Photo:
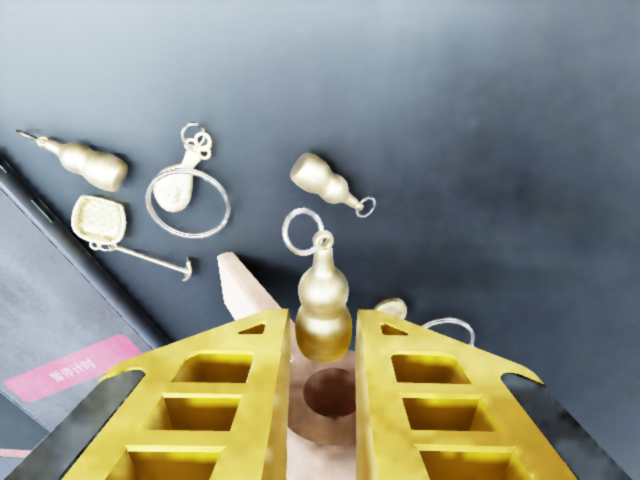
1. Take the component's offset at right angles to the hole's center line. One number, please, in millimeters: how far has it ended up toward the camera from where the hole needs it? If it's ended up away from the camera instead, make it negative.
+7.7 mm
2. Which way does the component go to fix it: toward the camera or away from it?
Away from the camera, 7.7 mm.
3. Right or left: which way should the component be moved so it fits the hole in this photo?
right
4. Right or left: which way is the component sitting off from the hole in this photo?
left
